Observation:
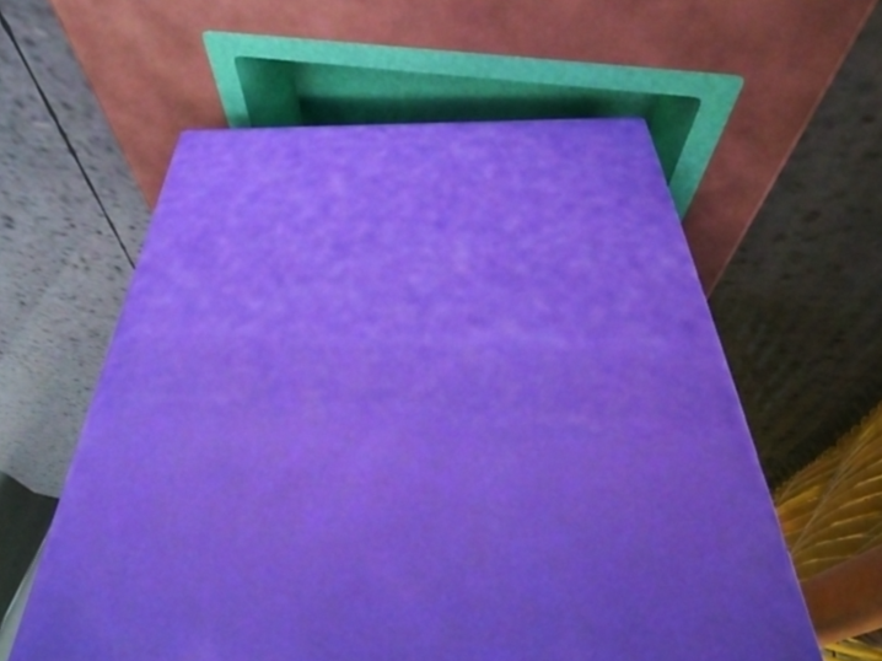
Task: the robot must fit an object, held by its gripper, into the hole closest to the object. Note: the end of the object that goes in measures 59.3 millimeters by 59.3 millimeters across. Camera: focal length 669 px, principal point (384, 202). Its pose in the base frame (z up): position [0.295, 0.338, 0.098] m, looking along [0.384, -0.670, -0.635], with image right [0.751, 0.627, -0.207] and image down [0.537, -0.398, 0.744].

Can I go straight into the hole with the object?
No. Tilt the object's back end 10 deg left, pivoting on its leading end. Shift the object 4.3 mm right and 3.5 mm closer to the camera. Then push it straight in.

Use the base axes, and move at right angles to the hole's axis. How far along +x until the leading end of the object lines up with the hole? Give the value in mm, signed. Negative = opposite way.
1.4

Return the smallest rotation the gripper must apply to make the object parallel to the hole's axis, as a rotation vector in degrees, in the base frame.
[7, -8, 0]

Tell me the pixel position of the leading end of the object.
(414, 257)

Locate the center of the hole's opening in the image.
(448, 224)

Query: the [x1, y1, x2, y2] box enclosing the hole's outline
[231, 54, 703, 346]

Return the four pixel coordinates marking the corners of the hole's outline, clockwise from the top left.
(231, 54), (703, 97), (604, 346), (297, 298)

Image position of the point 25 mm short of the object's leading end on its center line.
(414, 406)

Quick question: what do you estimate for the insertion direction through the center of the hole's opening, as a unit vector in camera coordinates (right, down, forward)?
[0.21, -0.74, 0.64]

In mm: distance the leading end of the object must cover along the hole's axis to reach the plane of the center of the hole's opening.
5.3 mm

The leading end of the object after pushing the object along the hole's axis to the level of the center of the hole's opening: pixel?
(419, 232)

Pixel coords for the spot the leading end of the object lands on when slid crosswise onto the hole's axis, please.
(443, 250)

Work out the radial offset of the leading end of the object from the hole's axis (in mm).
5.5
